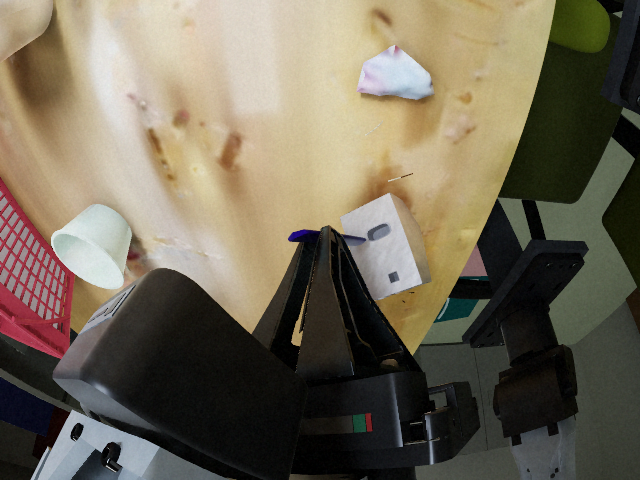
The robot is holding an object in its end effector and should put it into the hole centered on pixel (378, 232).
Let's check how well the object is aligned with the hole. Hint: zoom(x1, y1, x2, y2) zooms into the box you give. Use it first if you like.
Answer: zoom(310, 180, 410, 280)
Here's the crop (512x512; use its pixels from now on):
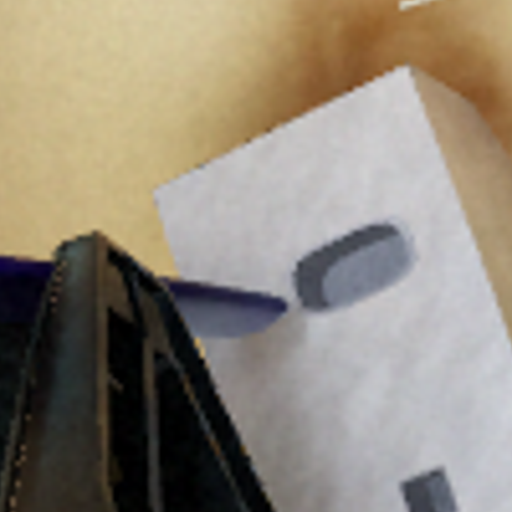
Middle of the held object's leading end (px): x=261, y=319
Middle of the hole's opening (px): x=350, y=267
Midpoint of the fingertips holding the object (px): x=50, y=304
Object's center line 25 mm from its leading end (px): x=181, y=309
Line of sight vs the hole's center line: 23°
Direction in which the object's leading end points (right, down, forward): [0.49, 0.05, 0.87]
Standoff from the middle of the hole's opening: 6.1 mm
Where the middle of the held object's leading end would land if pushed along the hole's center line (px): x=280, y=322
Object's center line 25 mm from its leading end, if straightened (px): x=168, y=303
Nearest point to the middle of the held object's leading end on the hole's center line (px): x=332, y=262
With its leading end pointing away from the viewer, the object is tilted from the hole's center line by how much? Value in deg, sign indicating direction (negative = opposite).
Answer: +4
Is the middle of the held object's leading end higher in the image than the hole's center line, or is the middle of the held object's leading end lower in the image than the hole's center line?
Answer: Lower
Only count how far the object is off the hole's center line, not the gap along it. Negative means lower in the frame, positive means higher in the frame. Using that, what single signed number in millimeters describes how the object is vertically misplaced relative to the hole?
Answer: -9.1 mm
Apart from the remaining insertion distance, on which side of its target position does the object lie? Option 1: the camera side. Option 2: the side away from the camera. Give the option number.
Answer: 2
